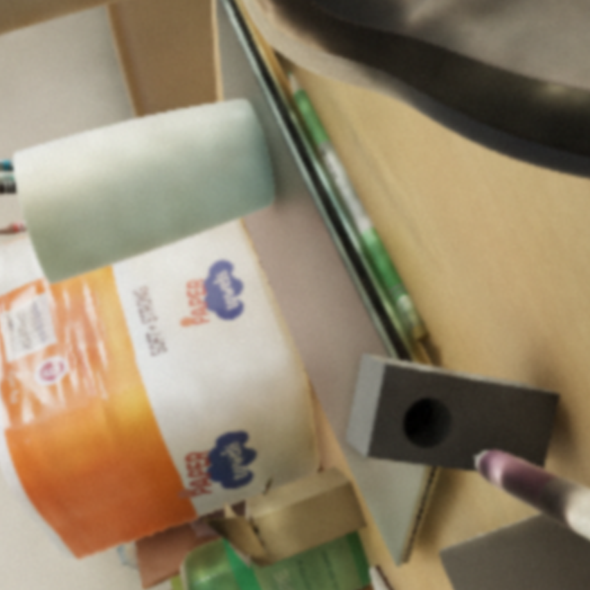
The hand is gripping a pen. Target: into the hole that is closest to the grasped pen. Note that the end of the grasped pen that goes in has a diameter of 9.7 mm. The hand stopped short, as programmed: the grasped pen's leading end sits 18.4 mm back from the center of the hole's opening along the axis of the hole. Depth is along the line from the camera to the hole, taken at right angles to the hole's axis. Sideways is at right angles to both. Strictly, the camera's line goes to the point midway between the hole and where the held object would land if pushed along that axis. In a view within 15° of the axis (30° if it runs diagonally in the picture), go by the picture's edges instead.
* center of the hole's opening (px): [427, 423]
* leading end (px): [475, 456]
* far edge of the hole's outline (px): [448, 434]
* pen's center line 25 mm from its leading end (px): [516, 477]
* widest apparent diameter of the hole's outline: 51 px
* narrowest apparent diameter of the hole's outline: 47 px
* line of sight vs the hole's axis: 24°
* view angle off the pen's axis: 29°
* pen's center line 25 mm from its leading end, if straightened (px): [513, 478]
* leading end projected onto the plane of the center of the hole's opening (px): [451, 442]
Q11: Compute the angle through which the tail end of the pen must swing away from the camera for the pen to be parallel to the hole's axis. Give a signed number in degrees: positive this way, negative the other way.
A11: -1
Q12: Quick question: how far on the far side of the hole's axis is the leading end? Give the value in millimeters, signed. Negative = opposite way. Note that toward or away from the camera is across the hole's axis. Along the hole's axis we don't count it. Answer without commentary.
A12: 10.2
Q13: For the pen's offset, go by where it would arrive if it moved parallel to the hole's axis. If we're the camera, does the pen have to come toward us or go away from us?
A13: toward us
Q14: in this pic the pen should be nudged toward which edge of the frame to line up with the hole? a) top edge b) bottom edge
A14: a
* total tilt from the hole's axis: 2°
